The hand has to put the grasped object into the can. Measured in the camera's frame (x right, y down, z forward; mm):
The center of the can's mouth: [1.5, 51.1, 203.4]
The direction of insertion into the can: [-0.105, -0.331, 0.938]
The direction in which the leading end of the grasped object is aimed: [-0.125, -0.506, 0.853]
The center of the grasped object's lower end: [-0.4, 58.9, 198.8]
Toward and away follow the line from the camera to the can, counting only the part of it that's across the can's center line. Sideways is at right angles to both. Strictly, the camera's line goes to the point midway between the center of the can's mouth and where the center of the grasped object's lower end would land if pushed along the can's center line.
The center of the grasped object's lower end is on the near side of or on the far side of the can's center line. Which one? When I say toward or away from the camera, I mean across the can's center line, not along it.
far side

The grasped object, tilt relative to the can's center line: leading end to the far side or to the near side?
near side

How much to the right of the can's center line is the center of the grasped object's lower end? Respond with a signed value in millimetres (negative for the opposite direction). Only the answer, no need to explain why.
-3.4
